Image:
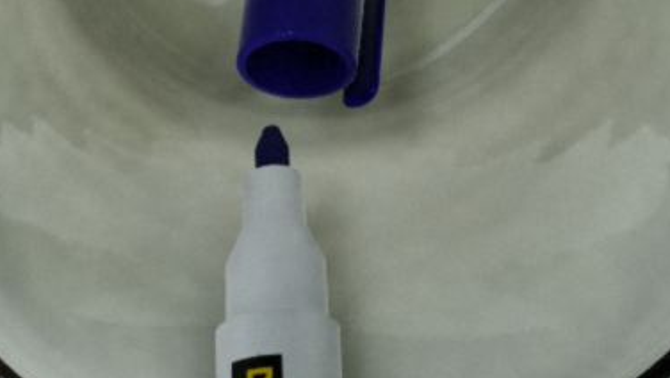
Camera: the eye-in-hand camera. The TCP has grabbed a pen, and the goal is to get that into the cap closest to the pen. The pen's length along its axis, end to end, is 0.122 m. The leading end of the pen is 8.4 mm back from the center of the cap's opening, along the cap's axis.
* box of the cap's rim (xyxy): [245, 39, 347, 95]
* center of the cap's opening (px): x=295, y=68
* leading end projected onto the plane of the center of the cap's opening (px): x=278, y=68
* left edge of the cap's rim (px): x=244, y=64

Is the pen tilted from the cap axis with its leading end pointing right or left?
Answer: left

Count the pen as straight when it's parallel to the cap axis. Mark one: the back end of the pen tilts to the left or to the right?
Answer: right
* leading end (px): x=271, y=125
